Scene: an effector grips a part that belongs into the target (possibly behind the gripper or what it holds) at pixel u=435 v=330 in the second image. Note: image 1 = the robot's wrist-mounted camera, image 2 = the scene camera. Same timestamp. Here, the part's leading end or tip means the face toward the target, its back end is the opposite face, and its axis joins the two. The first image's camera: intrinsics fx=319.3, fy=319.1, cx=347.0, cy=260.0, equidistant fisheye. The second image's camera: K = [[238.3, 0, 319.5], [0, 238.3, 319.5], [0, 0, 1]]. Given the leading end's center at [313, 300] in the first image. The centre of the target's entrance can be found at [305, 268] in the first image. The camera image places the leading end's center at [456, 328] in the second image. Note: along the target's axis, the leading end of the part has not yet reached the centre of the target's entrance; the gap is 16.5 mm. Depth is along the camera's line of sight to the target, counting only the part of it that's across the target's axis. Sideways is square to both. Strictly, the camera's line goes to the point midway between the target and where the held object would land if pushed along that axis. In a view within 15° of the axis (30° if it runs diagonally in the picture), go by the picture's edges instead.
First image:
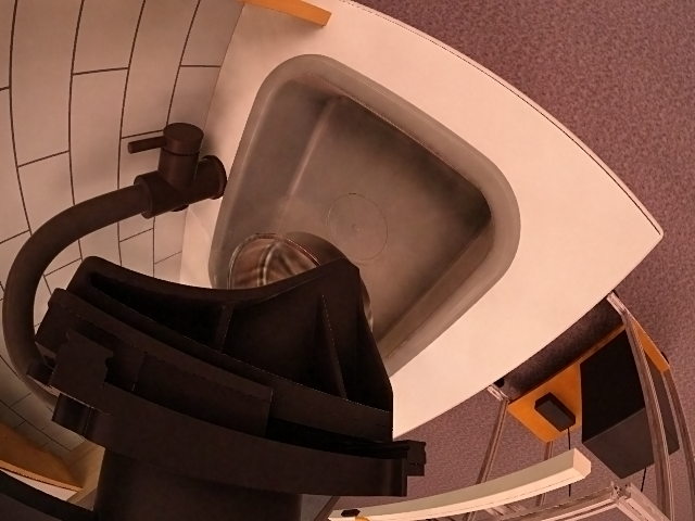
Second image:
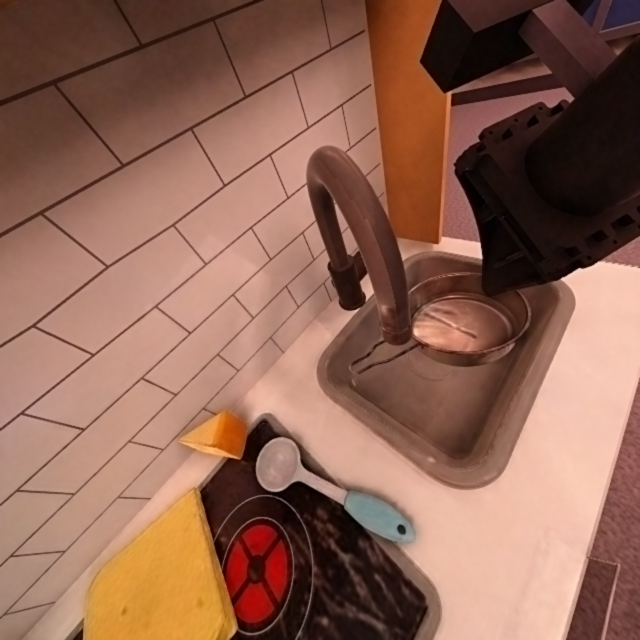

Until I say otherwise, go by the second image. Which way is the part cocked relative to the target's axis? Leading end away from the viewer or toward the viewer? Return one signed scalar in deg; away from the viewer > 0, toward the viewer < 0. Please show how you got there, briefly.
If it were straight, the part would be seen about 36° from end-on
It's seen about 40° from end-on
Its back end leans 40 - 36 = 4° away from the viewer, so its leading end points toward the viewer
Answer: -4
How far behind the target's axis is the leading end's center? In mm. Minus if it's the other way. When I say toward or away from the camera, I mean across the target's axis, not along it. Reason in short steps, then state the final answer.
The second image: leading end at [456, 328], target at [435, 330]
The first image: leading end at [313, 300], target at [305, 268]
Let g be the gap along the axis, d the offset away from the second image's camera, and s the offset to the right in the second image
s ≈ 19.2 mm
In the second image it looks 2.6 mm out along the axis: 0.58 g + 0.81 d - 0.05 s = 2.6
In the first image it looks 7.0 mm out along the axis: 0.72 g - 0.52 d - 0.45 s = 7.0
Solving: g = 16.4 mm, d = -7.4 mm
Answer: -7.4
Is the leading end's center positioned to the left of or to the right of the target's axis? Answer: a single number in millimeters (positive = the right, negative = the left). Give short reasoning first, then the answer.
Leading end at [456, 328], target at [435, 330]
Gap along the axis ≈ 16.5 mm
Pushed straight in, it lands at [455, 338]
Its miss has a component of 21.0 px to the right
Scale that way ≈ 1.1 px/mm
Offset = 21.0 / 1.1 = 19.1 mm
Answer: +19.1
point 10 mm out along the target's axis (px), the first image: [296, 274]
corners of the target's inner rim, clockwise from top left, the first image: [279, 53], [526, 223], [330, 409], [209, 288]
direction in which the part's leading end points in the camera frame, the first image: [0.55, -0.28, 0.78]
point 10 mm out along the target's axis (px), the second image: [435, 324]
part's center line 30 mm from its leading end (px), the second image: [458, 306]
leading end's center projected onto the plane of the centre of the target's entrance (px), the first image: [327, 289]
